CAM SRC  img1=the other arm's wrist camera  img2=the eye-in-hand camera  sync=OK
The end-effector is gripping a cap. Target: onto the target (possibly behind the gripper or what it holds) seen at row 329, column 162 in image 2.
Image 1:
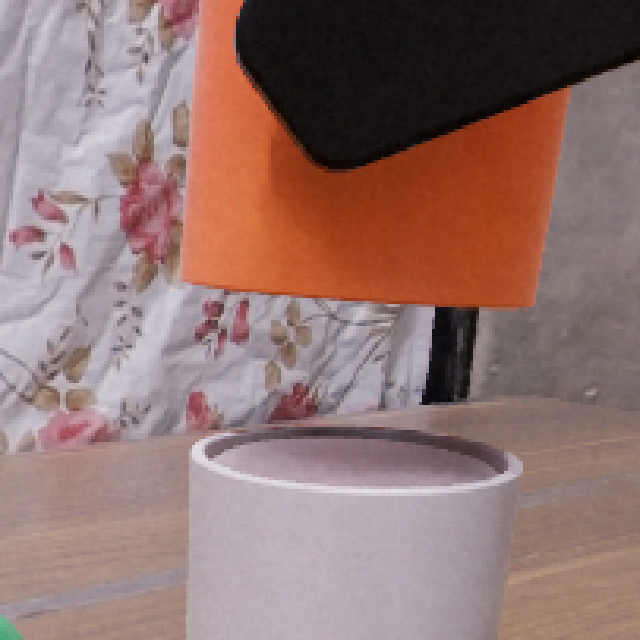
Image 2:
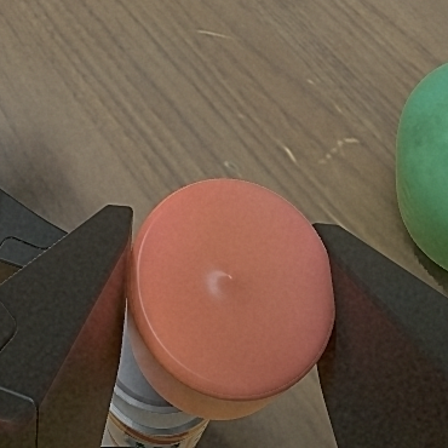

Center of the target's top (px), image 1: (353, 452)
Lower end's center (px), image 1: (352, 293)
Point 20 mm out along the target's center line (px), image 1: (377, 163)
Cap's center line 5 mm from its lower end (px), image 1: (360, 224)
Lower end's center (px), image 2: (213, 317)
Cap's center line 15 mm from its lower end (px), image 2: (224, 295)
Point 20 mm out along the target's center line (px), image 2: (166, 296)
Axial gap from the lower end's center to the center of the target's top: 11.0 mm
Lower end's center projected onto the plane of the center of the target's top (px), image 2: (208, 333)
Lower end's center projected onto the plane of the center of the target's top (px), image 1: (341, 433)
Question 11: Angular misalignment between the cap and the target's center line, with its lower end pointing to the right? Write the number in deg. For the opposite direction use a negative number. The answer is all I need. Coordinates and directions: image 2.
0
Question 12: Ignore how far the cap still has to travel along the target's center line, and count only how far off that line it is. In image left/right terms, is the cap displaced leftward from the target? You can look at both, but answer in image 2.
No
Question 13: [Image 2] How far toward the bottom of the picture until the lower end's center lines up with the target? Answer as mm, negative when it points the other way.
-0.7
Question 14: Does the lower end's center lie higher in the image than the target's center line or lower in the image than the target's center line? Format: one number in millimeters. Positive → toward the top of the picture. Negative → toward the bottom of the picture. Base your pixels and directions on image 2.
-0.7
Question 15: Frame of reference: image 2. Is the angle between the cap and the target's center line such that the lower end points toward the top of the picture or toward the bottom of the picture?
Up
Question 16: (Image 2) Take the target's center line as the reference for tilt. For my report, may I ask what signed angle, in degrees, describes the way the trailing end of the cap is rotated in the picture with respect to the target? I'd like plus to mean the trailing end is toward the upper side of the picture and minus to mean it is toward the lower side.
-3°
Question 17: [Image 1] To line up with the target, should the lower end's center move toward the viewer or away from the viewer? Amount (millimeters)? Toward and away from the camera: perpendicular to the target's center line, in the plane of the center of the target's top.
7.7 mm toward
